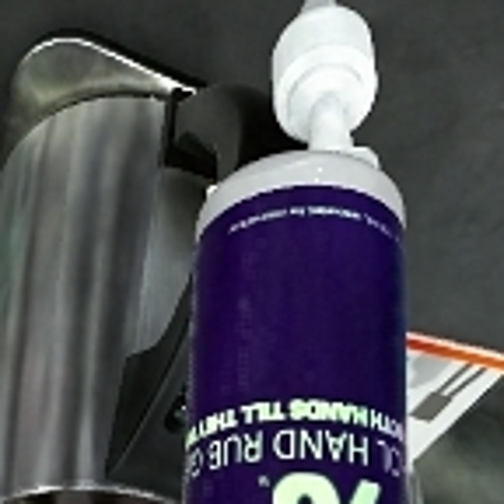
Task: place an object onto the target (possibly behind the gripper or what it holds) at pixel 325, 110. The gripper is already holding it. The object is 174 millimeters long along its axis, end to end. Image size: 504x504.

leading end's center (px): (296, 215)
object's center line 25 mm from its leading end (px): (295, 309)
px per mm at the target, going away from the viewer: 3.6
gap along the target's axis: 44.2 mm
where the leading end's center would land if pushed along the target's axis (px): (289, 104)
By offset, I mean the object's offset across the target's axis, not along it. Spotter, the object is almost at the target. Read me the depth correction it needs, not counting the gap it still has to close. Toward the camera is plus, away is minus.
-4.2 mm
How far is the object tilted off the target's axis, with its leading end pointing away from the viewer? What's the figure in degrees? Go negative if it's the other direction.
-14.0
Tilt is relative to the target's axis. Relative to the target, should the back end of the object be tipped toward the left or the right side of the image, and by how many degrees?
Toward the right side, 4.5 degrees
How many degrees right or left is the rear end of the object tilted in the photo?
4.5° left.
